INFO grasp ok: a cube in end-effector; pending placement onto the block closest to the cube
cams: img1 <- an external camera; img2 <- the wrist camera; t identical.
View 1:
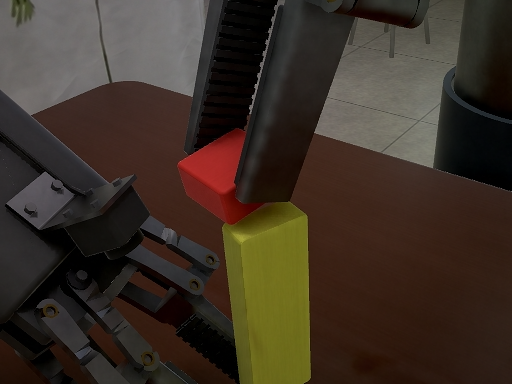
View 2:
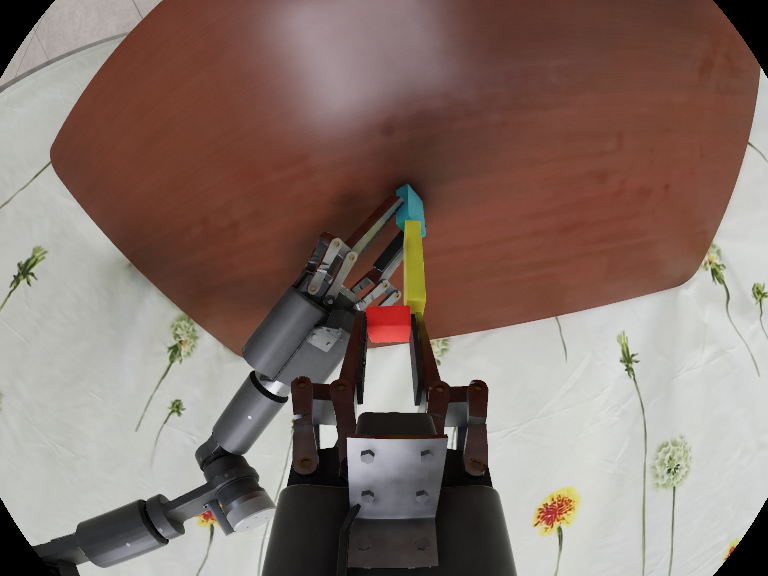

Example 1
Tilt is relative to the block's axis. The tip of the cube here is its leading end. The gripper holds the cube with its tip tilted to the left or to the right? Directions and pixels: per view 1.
The tip is tilted to the right.

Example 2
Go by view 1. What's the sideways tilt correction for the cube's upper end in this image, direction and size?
Right, 8°

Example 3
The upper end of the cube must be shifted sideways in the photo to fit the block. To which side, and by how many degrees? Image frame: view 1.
Right, 8°

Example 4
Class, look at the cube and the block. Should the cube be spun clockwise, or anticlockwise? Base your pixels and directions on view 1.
clockwise

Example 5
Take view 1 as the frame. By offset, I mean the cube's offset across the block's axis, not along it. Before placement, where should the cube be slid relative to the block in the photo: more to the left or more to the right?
It should be slid more to the right.

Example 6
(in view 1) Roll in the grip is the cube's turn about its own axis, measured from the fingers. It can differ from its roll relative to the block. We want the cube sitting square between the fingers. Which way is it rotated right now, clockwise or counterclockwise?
Right now it's rotated counterclockwise, by 7°.

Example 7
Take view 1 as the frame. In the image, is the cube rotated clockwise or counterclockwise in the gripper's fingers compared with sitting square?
counterclockwise

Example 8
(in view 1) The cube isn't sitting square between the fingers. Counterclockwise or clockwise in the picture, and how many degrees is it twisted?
Counterclockwise, 7°

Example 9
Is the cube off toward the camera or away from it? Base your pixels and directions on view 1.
away

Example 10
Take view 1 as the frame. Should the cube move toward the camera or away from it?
toward

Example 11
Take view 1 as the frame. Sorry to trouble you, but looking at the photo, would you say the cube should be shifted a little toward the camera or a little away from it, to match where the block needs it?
toward

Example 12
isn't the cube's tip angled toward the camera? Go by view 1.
no

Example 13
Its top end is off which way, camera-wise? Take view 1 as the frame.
Toward the camera.

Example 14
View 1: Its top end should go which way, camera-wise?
Away from the camera.
